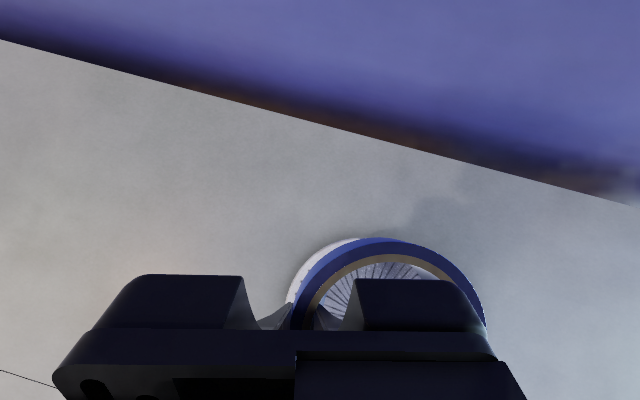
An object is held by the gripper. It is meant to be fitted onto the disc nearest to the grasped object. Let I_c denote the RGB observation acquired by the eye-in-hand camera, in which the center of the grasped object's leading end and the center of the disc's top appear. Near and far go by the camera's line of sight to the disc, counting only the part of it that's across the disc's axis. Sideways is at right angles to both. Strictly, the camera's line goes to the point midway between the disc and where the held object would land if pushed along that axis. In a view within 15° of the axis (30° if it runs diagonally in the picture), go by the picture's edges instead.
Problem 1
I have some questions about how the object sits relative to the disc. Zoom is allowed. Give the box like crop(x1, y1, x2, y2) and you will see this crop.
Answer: crop(210, 100, 510, 400)
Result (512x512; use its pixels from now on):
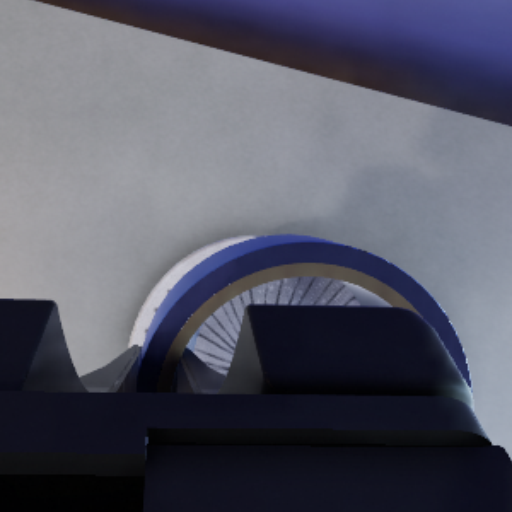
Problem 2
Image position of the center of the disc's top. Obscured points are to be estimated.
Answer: (261, 373)
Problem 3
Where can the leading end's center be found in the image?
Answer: (285, 376)
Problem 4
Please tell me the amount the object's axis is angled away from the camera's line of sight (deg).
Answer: 25°
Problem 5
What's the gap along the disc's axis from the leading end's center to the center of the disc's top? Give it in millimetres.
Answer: 21.3 mm
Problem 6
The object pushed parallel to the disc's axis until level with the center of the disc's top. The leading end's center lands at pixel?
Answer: (274, 360)
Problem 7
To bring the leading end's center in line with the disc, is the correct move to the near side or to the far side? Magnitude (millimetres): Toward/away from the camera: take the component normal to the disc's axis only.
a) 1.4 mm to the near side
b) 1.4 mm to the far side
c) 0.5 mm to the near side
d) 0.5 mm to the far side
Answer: b
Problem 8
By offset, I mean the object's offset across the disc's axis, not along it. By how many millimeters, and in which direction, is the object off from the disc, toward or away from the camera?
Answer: 1.4 mm toward the camera
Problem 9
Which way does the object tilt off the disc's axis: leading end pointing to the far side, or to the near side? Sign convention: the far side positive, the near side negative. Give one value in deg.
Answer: -6
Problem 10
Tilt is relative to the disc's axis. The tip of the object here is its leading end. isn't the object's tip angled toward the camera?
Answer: yes
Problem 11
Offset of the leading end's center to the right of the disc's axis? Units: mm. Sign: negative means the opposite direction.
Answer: 6.7
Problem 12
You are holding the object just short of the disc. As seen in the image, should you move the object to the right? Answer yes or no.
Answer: No
